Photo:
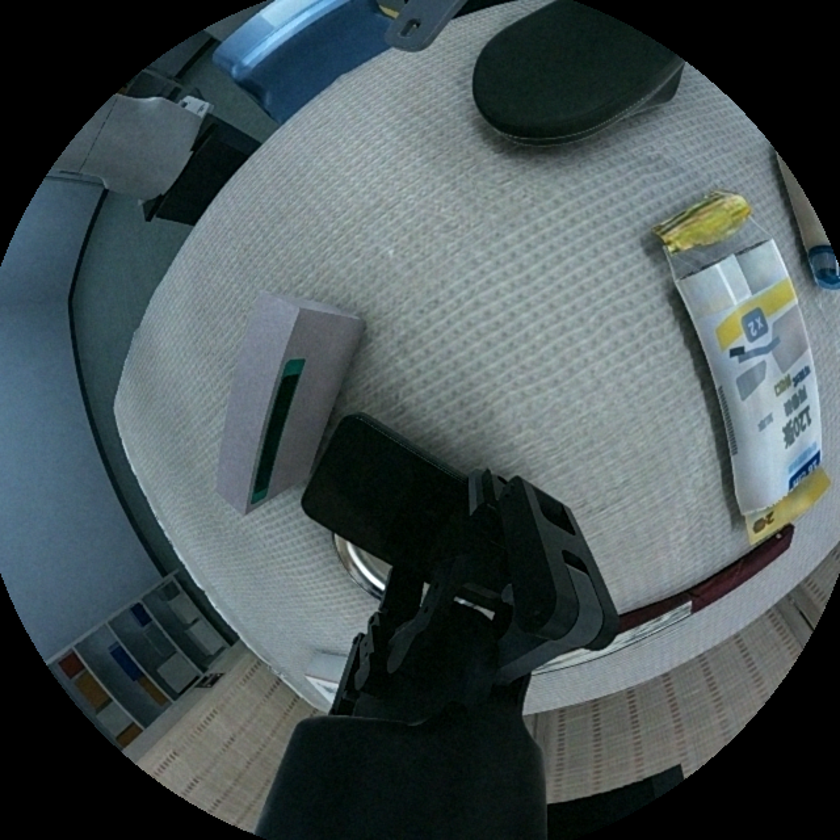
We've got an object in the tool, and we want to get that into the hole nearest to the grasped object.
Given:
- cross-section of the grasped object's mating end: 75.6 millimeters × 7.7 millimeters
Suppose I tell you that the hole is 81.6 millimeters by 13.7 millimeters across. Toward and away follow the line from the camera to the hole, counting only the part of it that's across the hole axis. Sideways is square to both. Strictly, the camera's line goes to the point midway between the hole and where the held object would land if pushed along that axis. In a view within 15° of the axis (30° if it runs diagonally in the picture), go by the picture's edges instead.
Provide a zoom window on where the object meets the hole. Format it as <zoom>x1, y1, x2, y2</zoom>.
<zoom>120, 270, 520, 670</zoom>
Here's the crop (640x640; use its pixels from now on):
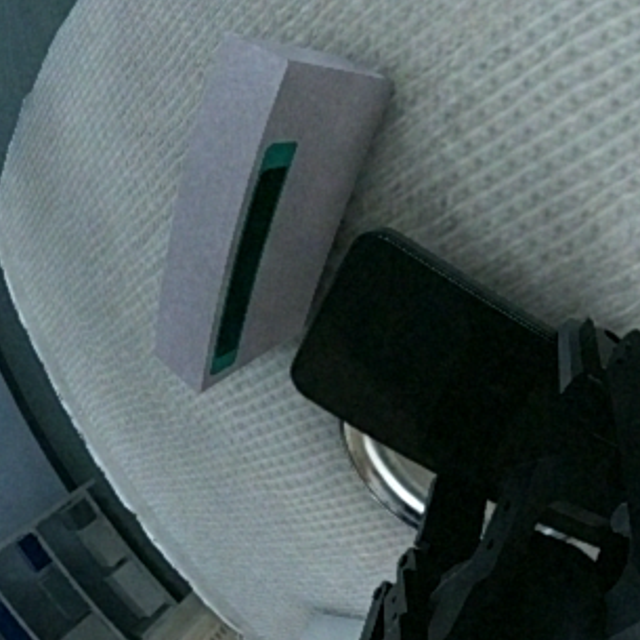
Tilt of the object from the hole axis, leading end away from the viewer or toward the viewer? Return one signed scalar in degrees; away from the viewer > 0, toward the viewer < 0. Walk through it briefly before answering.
If it were straight, the object would be seen about 70° from end-on
It's seen about 82° from end-on
Its back end leans 82 - 70 = 12° away from the viewer, so its leading end points toward the viewer
Answer: -12
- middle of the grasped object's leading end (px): (320, 306)
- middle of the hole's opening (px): (245, 270)
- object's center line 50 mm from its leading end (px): (446, 384)
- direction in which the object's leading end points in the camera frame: [-0.85, -0.53, -0.07]
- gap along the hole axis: 32.9 mm
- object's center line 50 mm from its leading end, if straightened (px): (446, 386)
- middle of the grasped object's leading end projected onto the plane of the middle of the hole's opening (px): (250, 258)
